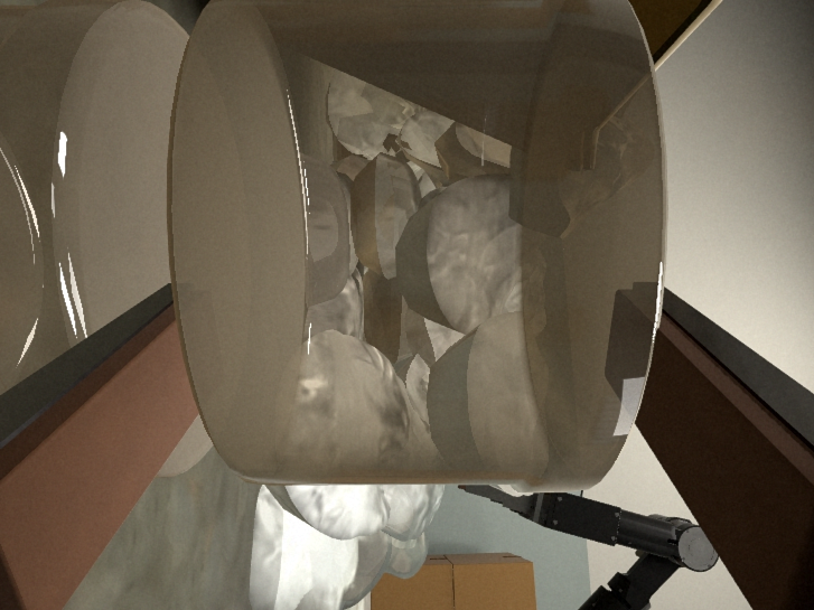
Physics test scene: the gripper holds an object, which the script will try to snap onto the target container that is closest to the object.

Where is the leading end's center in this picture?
[263, 250]
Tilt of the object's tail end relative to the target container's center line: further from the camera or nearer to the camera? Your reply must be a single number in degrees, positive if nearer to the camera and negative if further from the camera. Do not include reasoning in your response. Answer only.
+2
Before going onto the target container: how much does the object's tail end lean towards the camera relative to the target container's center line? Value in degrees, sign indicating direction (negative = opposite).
+2
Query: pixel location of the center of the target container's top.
[194, 251]
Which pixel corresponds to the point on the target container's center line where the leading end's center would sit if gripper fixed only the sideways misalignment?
[274, 251]
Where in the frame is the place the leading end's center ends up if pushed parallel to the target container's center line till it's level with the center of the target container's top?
[176, 250]
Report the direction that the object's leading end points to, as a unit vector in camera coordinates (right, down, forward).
[-1.00, 0.01, -0.03]
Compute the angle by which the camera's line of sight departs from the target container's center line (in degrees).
70
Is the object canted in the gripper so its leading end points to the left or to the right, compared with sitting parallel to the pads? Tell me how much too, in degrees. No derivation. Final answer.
89° left
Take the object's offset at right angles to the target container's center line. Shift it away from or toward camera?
Away
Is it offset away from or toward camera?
Toward
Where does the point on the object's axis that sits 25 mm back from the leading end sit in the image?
[387, 250]
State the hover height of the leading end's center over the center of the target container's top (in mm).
17.0
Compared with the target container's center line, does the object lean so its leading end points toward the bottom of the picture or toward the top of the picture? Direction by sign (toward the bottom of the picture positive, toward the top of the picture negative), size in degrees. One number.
0
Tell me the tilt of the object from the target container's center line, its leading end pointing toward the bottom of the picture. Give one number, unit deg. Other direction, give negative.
0
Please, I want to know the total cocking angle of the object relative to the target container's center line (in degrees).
2
